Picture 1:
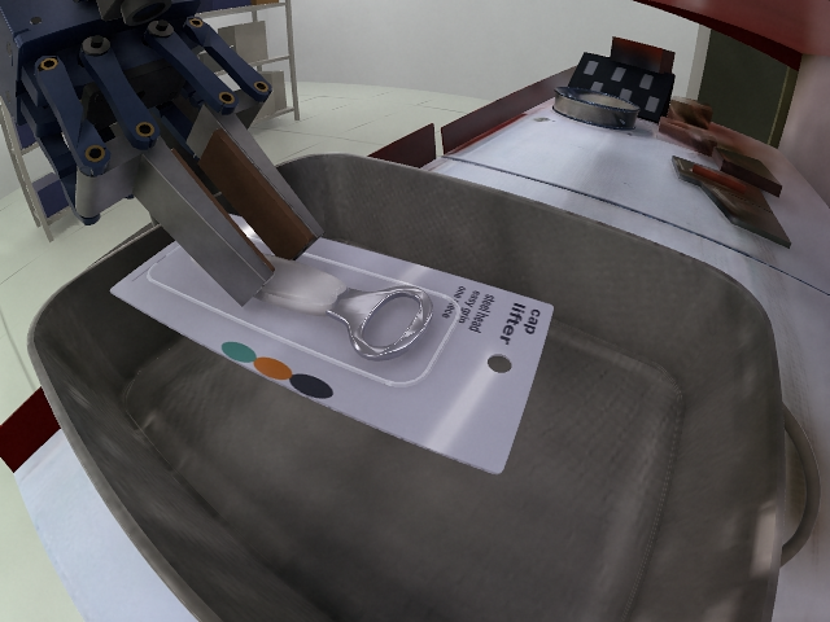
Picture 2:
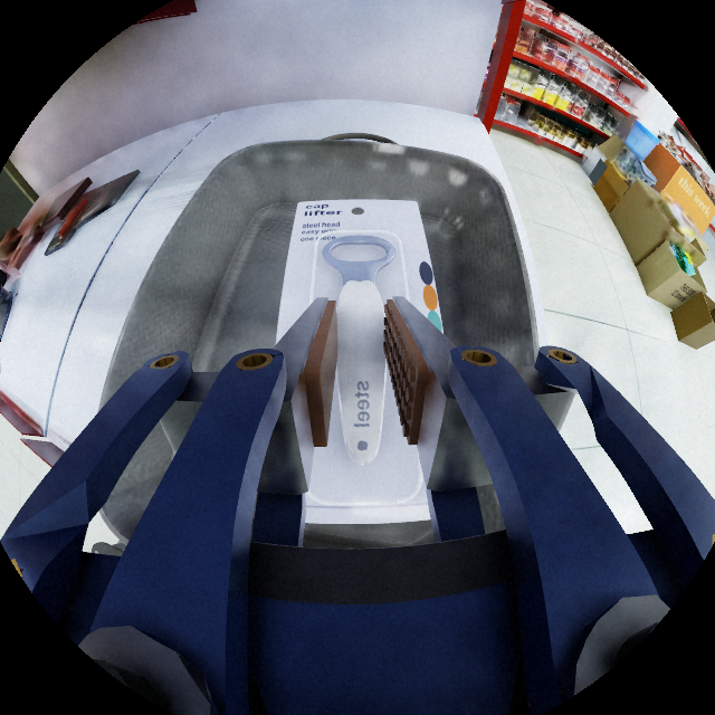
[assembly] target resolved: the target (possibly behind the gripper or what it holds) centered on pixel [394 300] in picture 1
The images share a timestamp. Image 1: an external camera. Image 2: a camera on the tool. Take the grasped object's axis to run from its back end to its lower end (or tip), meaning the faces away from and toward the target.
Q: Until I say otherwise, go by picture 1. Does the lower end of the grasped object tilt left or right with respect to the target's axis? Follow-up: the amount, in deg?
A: 1.4° left
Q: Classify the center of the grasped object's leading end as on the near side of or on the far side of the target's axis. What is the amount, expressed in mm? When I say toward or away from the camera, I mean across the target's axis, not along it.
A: 3.9 mm to the near side
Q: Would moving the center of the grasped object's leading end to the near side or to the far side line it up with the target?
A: Far side
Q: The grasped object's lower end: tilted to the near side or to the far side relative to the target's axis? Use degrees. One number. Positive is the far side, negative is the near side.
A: 0.7
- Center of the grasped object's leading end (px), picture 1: (304, 297)
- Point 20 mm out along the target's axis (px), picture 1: (392, 255)
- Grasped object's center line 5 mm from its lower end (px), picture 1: (302, 286)
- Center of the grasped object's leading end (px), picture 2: (360, 319)
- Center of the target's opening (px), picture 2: (314, 285)
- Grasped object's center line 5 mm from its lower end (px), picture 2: (360, 313)
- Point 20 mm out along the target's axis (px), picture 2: (309, 260)
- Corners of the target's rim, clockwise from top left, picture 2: (234, 147), (492, 166), (505, 612), (90, 513)
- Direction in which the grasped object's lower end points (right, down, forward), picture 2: [0.00, 0.35, 0.94]
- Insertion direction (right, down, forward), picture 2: [0.00, 0.32, 0.95]
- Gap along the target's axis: 9.3 mm
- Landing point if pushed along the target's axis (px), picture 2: (359, 328)
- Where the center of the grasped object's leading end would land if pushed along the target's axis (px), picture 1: (308, 317)
